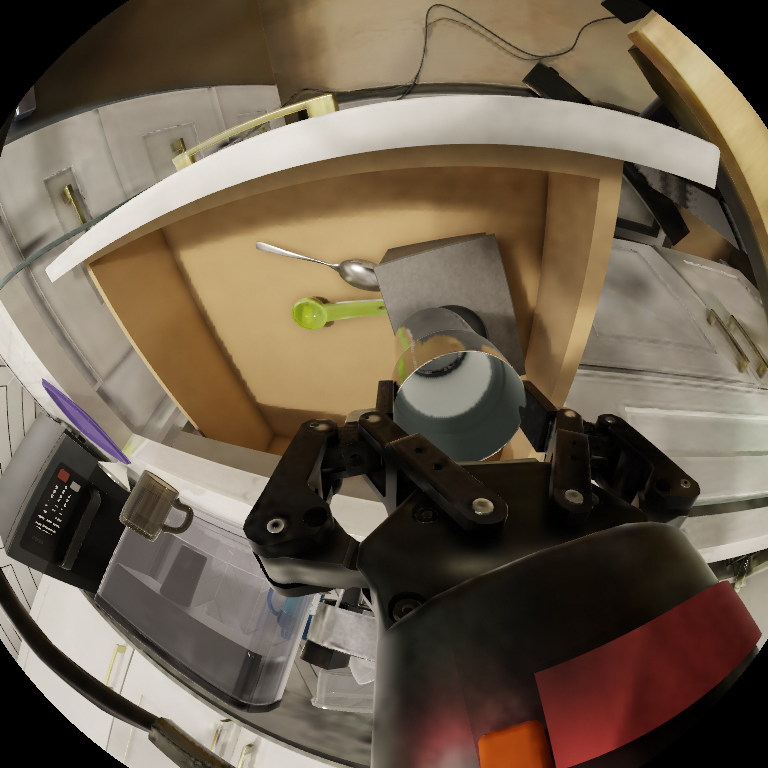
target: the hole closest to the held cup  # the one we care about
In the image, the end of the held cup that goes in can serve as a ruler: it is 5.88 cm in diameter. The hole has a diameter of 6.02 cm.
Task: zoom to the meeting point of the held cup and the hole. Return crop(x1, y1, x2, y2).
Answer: crop(350, 280, 580, 510)
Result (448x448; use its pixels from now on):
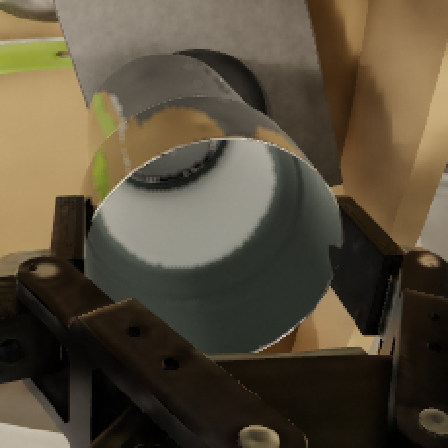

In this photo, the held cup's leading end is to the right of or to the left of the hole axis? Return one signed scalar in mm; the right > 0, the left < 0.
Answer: -15.5

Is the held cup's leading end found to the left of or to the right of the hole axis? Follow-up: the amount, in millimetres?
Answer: left, 15.5 mm

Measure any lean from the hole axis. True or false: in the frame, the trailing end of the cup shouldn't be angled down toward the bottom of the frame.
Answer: True

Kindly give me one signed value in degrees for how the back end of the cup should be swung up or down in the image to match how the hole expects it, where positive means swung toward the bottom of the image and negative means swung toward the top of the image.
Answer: -7.6°

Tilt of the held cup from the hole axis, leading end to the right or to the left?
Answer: left

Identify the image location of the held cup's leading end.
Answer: (160,122)

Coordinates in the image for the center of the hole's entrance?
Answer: (198,124)

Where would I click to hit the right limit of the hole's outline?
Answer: (271,127)

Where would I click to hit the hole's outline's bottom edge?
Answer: (193,195)

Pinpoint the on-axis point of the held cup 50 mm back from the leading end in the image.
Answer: (183,179)

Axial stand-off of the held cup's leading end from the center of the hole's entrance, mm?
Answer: Hard to tell when looking along the axis: about 0 to 17 mm. A look from the side would help.

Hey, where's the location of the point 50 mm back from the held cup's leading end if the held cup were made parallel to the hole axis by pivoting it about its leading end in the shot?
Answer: (167,158)

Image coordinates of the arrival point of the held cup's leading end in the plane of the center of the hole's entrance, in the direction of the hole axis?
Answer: (159,118)

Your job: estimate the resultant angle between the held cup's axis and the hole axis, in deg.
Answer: 9.9 deg
